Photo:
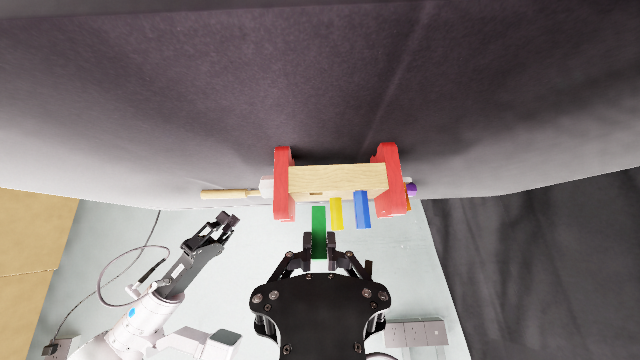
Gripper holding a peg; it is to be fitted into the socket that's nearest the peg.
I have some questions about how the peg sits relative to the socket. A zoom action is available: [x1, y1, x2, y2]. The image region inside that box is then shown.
[280, 160, 380, 260]
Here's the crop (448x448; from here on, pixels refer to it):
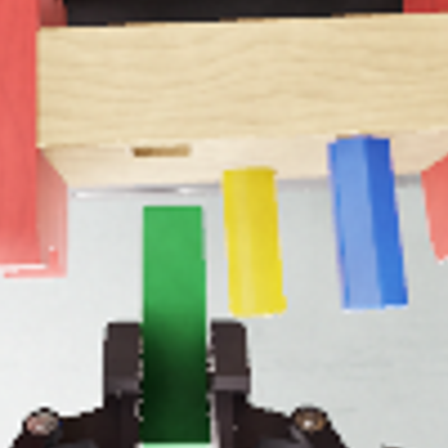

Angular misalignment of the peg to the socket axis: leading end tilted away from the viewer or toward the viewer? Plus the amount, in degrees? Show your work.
If it were straight, the peg would be seen about 83° from end-on
It's seen about 68° from end-on
Its back end leans 83 - 68 = 15° toward the viewer, so its leading end points away from the viewer
=> away, 15°

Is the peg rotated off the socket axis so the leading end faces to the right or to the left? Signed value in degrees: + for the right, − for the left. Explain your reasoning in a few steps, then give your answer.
Leading end at [172, 215]
50 mm back along its center line: [175, 431]
If it were straight, that would be at [181, 432]
The difference has a component of 6.1 px to the left
At about 4.46 px/mm, that's 6.1 / 4.46 = 1.4 mm
Its back end leans asin(1.4 / 50) = 2° that way, so its leading end points to the right
=> 2

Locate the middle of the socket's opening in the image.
[160, 152]

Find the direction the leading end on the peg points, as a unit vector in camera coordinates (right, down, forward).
[-0.02, -0.86, 0.51]

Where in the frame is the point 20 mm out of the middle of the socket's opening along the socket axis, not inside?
[163, 232]

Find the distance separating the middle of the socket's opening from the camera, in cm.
21.2 cm

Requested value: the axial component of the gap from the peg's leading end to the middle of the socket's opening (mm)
15.9 mm

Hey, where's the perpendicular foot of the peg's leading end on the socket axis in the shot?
[163, 215]

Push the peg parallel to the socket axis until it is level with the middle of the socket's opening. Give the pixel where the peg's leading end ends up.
[170, 152]
